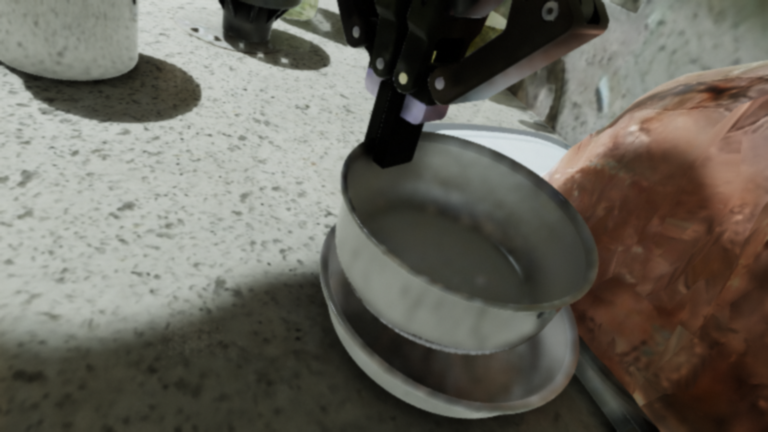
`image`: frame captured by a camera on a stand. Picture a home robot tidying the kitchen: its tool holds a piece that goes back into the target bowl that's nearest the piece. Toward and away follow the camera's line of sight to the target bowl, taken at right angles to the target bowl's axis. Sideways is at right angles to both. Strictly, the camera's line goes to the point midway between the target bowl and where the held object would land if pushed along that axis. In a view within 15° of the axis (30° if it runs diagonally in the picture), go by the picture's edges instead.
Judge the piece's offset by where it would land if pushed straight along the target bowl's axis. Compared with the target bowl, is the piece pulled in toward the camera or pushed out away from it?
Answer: Pulled in
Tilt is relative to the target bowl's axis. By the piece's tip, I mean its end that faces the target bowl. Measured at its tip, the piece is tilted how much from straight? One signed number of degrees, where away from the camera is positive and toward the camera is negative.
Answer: +1.5°
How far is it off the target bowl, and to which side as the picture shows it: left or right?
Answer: 9.3 mm to the left
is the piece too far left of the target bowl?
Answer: yes
